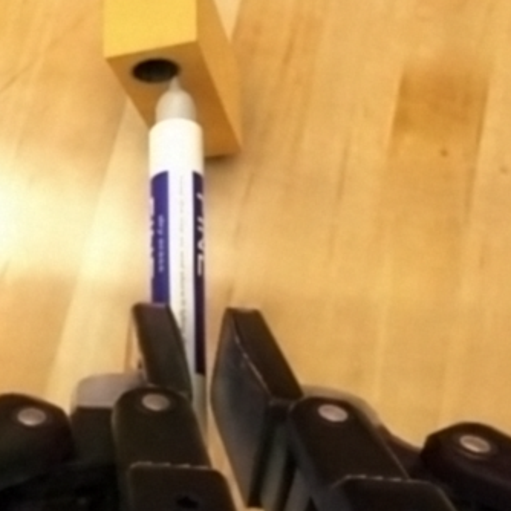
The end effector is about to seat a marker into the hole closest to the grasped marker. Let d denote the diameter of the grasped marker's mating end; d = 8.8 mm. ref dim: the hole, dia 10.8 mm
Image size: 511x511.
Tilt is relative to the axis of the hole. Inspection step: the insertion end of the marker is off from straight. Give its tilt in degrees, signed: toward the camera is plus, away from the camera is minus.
-5°
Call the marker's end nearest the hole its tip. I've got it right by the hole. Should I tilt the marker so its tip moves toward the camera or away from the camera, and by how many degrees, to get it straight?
Tip toward the camera, 5°
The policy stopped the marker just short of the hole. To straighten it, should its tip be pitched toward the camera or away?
Its tip should be pitched toward the camera.
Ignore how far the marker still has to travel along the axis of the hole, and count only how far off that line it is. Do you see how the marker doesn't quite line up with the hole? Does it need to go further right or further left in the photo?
It needs to go further left.
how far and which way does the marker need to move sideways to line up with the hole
5 mm left
